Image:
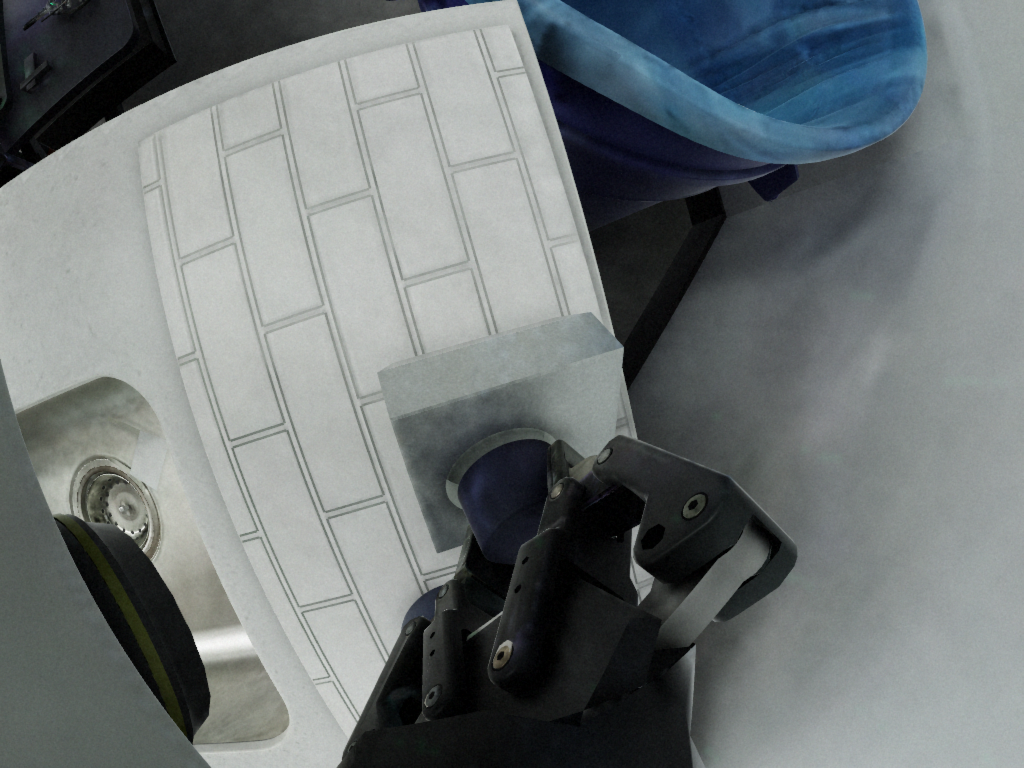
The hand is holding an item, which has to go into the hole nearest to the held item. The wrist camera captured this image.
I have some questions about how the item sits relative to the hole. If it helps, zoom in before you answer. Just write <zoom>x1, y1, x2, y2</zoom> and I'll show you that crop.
<zoom>350, 390, 580, 620</zoom>
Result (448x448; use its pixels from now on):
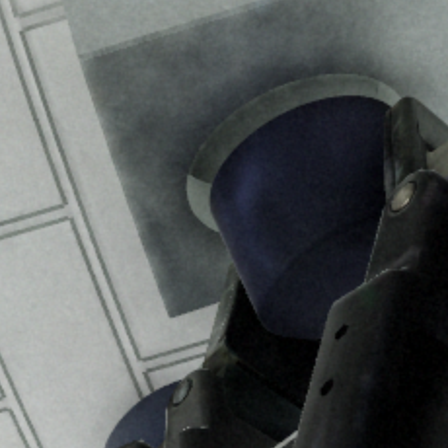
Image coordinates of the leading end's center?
[307, 169]
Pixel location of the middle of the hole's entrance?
[301, 162]
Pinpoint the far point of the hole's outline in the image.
[330, 220]
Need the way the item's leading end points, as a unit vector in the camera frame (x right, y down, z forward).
[-0.40, -0.62, 0.67]
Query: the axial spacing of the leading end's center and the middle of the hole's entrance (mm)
1.3 mm
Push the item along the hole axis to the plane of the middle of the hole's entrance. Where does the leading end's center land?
[305, 164]
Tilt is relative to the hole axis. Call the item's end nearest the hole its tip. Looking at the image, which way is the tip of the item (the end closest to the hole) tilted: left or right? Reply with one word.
left
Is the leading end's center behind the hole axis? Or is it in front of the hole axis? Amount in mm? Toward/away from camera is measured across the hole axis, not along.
Behind, 1.1 mm
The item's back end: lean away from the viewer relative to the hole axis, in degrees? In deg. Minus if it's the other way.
+3
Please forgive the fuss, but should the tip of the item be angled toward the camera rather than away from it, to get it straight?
No
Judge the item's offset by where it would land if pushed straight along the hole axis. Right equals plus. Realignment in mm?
-0.6 mm
